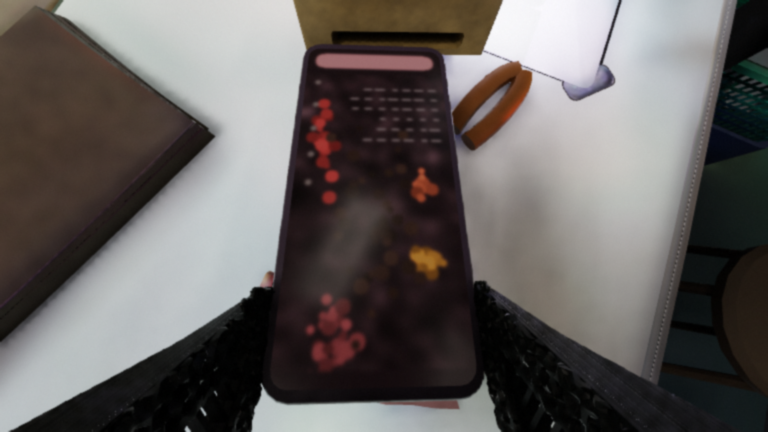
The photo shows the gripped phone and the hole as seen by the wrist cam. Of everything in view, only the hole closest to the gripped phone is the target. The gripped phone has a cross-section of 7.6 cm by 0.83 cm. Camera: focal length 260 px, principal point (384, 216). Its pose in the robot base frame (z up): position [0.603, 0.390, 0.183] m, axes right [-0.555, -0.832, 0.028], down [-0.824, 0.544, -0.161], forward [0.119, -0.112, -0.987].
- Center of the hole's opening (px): (397, 40)
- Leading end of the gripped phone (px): (374, 50)
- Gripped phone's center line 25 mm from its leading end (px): (374, 85)
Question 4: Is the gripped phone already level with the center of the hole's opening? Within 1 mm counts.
No
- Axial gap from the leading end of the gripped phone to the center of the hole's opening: 15 mm
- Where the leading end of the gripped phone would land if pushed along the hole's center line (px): (374, 32)
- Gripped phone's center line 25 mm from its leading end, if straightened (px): (375, 85)
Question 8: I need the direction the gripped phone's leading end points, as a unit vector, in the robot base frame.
[0.82, -0.54, -0.20]
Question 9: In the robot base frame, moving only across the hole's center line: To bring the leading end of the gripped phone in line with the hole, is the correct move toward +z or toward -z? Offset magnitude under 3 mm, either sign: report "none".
-z
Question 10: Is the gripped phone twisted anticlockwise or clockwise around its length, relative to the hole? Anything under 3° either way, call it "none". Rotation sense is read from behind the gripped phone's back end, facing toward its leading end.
none
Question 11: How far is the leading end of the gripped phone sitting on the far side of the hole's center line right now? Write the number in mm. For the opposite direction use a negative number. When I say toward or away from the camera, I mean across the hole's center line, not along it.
-5
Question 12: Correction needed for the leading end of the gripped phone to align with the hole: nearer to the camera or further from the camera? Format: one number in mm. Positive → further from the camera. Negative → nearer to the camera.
5
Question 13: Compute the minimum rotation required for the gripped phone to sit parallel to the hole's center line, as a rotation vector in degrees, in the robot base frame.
[0, 0, 0]
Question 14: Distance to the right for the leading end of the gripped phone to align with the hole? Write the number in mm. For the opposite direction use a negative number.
13
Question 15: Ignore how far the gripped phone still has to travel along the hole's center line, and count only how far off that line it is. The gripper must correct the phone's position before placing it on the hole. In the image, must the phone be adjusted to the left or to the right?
To the right
